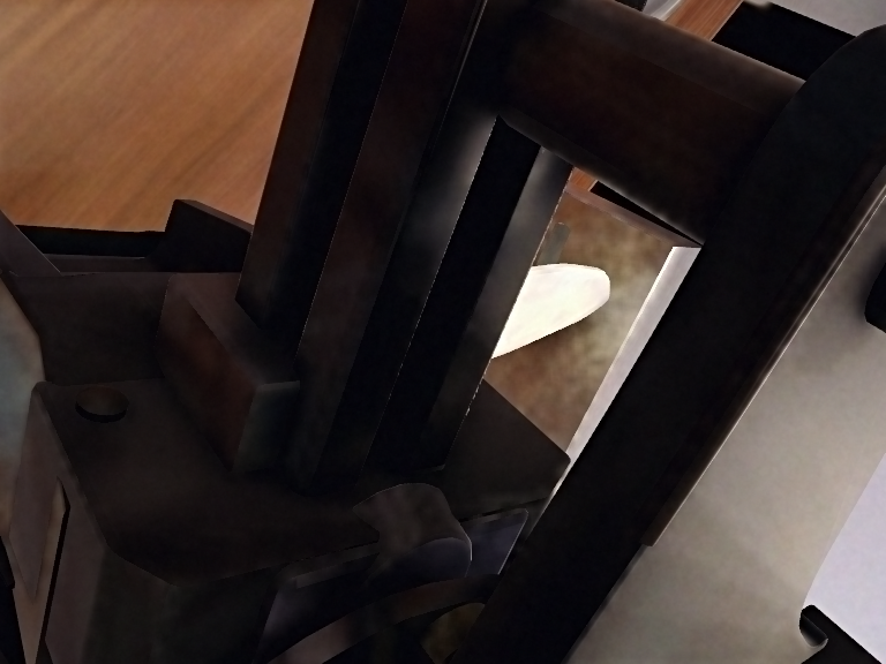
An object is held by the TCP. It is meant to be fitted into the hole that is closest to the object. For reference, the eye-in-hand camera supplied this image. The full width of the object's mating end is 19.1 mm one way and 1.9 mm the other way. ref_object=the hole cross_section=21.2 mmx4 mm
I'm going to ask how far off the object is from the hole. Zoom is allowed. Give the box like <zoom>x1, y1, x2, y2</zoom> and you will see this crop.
<zoom>460, 110, 790, 440</zoom>
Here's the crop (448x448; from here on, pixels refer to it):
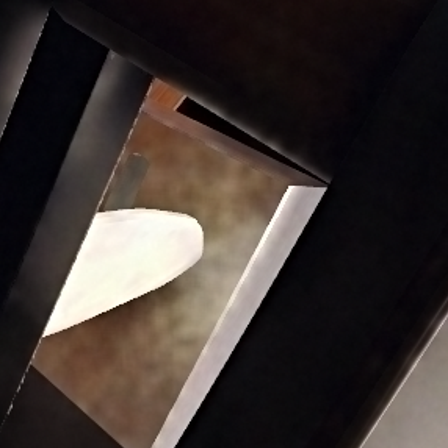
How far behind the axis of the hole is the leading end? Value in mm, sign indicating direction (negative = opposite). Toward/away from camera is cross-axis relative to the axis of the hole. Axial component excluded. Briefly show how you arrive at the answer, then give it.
Leading end at (194, 257), hole at (111, 221)
Gap along the axis ≈ 1.1 mm
Pushed straight in, it lands at (197, 256)
Its miss has a component of 83.8 px toward the viewer
Scale that way ≈ 6.54 px/mm
Offset = 83.8 / 6.54 = 12.8 mm
Answer: -12.8
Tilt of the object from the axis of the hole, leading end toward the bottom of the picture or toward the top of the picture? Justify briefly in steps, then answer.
Leading end at (194, 257)
20 mm back along its center line: (114, 269)
If it were straight, that would be at (144, 263)
The difference has a component of 4.3 px toward the bottom of the picture
At about 7.83 px/mm, that's 4.3 / 7.83 = 0.5 mm
Its tail end leans asin(0.5 / 20) = 1° that way, so its leading end points toward the top of the picture
Answer: Up
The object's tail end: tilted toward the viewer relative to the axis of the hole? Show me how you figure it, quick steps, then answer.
If it were straight, the object would be seen about 18° from end-on
It's seen about 31° from end-on
Its tail end leans 31 - 18 = 13° away from the viewer, so its leading end points toward the viewer
Answer: No
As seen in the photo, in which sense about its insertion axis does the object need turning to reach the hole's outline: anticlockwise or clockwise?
anticlockwise
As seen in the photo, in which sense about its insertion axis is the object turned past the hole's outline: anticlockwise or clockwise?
clockwise
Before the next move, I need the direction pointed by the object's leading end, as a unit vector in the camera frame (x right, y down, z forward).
[0.66, -0.11, 0.75]
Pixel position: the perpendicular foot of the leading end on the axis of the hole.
(108, 221)
